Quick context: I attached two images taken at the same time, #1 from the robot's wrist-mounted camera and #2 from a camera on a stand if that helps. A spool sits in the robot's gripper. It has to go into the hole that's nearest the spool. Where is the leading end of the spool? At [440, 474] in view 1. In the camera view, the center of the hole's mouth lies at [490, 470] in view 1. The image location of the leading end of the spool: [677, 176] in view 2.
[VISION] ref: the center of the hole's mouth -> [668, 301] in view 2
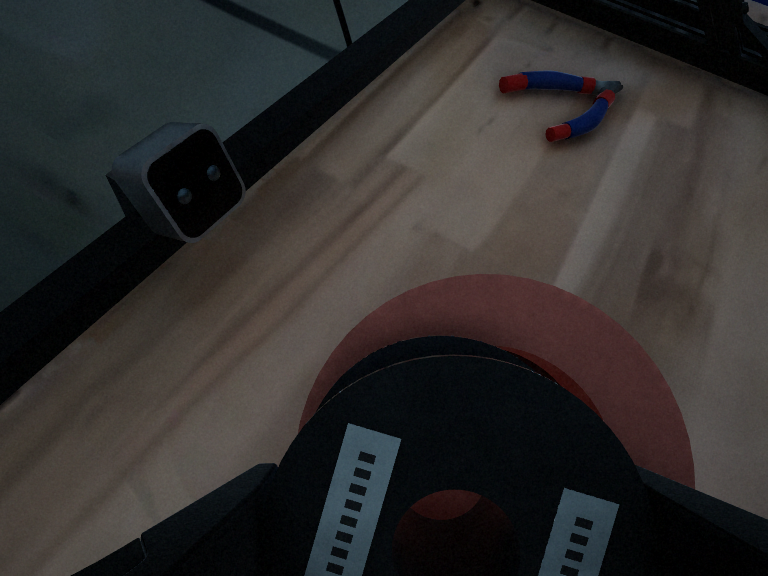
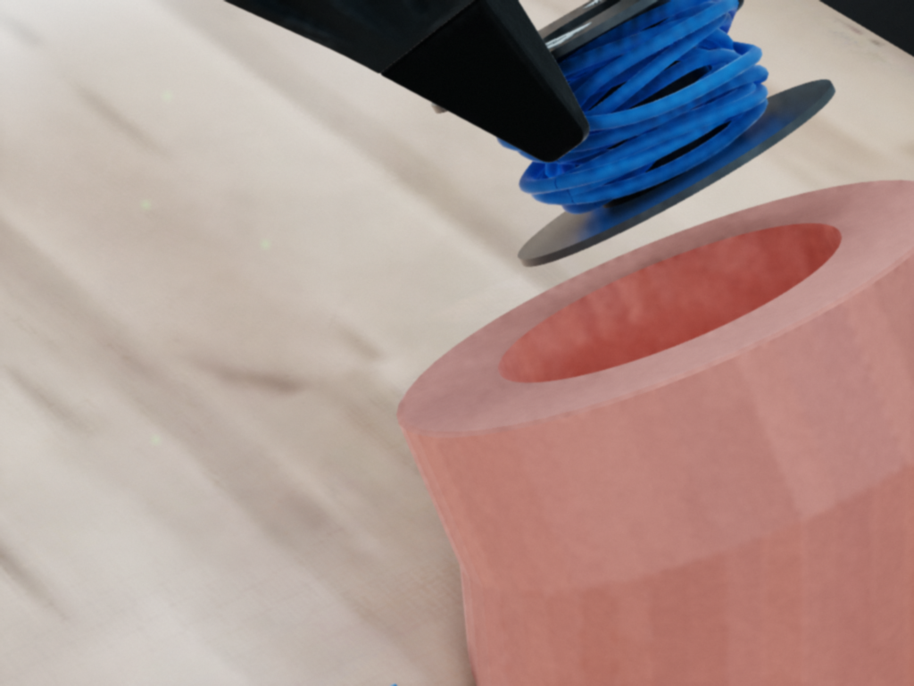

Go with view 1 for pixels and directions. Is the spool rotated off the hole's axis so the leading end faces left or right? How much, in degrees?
Left, 1°
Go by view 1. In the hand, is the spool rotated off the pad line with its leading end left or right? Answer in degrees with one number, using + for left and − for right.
-1
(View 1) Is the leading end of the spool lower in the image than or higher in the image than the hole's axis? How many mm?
Higher, 3.2 mm
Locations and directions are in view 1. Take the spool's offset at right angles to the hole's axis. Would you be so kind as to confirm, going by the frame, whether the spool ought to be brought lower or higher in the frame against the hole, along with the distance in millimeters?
Lower, 3.2 mm
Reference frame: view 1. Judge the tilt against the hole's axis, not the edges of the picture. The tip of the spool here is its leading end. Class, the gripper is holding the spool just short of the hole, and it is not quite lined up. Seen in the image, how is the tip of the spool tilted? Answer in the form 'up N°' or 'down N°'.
up 8°
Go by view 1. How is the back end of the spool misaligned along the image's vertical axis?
Tilted down
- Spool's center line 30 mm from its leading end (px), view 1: [452, 535]
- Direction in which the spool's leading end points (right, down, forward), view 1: [0.04, -0.01, 1.00]
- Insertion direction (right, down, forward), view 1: [0.05, 0.13, 0.99]
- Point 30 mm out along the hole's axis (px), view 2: [611, 162]
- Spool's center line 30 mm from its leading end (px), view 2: [603, 44]
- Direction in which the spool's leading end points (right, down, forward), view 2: [0.49, 0.86, 0.14]
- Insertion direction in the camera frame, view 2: [0.38, 0.90, 0.21]
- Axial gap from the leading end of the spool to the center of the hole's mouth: 20.2 mm
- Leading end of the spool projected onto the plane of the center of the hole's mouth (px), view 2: [714, 268]
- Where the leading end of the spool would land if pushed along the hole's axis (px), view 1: [436, 458]
